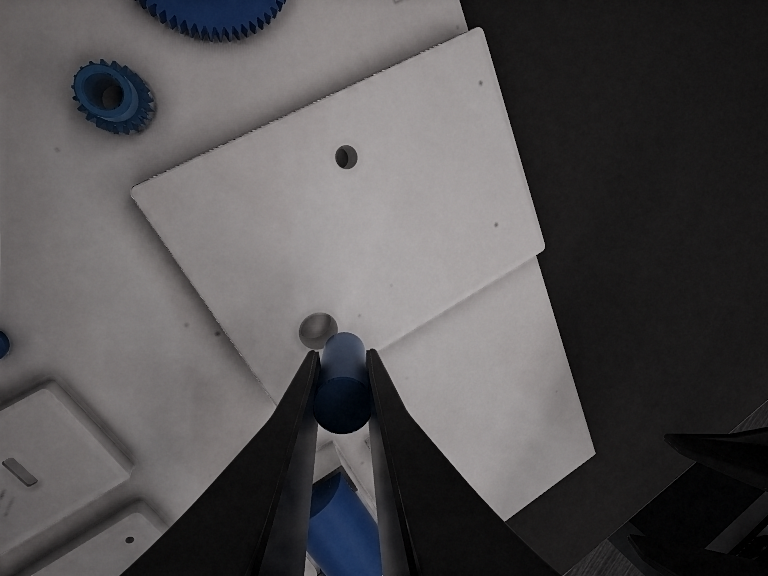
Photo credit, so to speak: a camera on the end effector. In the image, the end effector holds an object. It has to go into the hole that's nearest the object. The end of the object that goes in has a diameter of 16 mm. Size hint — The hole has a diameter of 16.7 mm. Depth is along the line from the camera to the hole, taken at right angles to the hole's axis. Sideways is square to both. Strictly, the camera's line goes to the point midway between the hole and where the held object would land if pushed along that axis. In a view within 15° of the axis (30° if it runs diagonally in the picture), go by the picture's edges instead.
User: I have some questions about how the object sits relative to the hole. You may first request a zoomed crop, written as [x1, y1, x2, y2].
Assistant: [260, 270, 450, 460]
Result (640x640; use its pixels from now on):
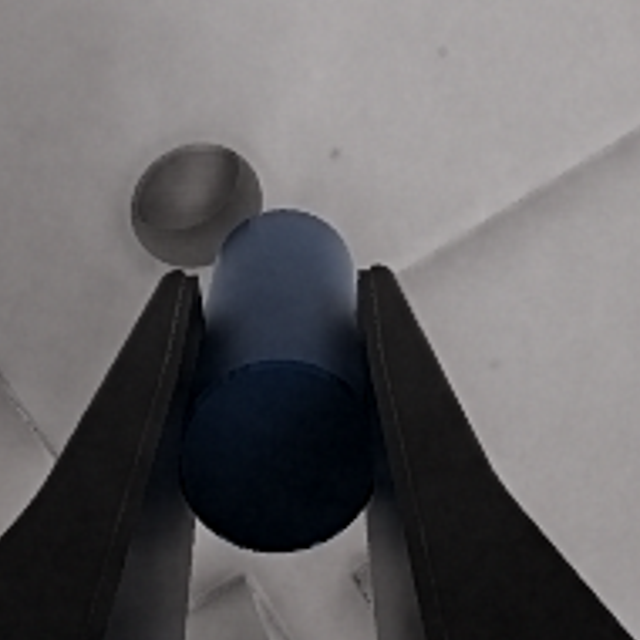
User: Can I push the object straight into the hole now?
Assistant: No. Tilt the object's tail end 9.7° right and 13.4° farther from the camera, pivoting on its leading end. Shift the object 4.5 mm left and 2.4 mm closer to the camera. Then push it straight in.
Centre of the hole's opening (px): (197, 206)
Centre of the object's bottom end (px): (284, 276)
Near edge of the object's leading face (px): (251, 215)
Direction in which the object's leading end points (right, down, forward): [-0.09, -0.14, 0.99]
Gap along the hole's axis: 24.4 mm
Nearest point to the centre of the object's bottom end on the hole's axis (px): (240, 281)
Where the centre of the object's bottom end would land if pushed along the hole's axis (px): (236, 202)
